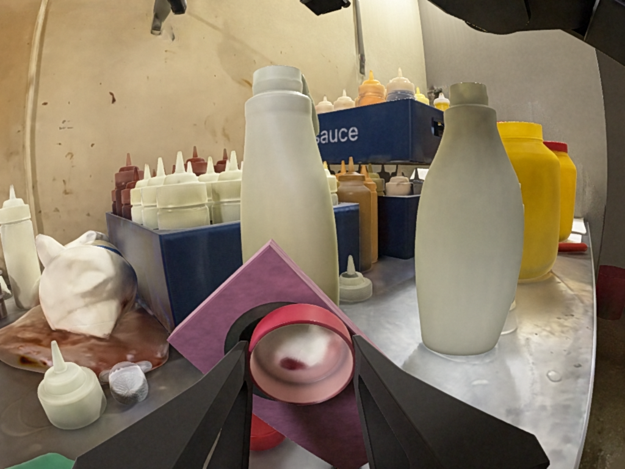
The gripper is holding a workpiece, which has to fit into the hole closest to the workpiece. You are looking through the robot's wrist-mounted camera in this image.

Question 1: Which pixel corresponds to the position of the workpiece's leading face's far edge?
[299, 381]
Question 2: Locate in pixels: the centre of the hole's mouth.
[284, 356]
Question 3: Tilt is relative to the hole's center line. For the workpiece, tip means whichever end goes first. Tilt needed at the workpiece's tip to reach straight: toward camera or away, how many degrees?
Away, 3°
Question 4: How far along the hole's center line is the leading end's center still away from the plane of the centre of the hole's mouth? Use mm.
3 mm
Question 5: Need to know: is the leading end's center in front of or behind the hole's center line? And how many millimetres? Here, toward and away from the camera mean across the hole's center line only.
8 mm in front
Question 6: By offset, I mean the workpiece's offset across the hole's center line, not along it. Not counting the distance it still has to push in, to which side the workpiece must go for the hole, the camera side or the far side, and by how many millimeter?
To the far side, 8 mm.
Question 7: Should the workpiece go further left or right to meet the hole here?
left
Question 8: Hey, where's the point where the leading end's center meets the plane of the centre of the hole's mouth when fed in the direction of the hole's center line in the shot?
[300, 340]
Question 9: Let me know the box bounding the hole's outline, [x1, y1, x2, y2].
[235, 313, 333, 394]
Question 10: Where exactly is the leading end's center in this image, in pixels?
[300, 344]
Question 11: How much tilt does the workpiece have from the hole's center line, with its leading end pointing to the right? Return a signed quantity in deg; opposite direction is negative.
-1
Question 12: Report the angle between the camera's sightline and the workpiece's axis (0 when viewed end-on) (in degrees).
34
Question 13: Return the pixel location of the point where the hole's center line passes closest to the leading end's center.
[283, 361]
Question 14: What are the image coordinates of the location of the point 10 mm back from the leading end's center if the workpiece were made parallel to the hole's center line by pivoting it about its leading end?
[301, 359]
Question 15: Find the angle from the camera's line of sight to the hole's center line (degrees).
33
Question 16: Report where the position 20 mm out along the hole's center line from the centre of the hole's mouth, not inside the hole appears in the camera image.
[282, 387]
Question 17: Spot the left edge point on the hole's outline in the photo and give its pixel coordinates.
[235, 354]
